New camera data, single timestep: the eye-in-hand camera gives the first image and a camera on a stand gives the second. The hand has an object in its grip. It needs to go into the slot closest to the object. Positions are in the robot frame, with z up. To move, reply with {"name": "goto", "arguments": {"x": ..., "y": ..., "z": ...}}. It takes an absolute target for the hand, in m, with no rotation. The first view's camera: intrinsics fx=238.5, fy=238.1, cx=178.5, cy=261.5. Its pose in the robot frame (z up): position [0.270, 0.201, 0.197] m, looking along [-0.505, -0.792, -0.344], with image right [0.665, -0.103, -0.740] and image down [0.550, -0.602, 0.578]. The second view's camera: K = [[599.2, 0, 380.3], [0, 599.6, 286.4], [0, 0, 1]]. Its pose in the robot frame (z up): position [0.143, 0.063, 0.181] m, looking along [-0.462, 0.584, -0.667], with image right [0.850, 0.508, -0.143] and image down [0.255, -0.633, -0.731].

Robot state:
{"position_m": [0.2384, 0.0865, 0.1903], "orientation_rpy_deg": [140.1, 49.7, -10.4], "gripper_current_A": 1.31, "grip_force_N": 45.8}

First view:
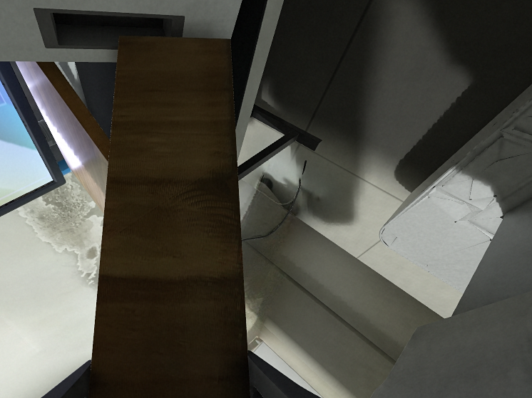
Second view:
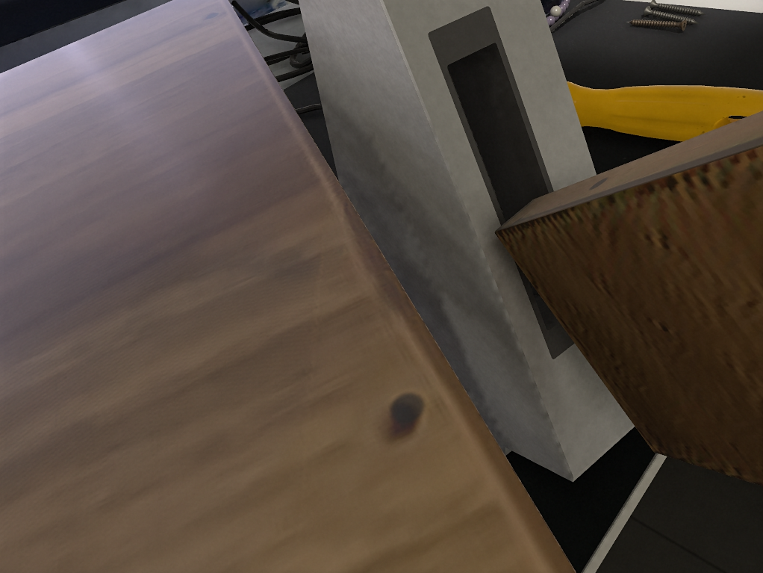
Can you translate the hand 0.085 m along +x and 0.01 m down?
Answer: {"name": "goto", "arguments": {"x": 0.3234, "y": 0.0865, "z": 0.1803}}

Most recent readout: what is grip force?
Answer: 45.8 N
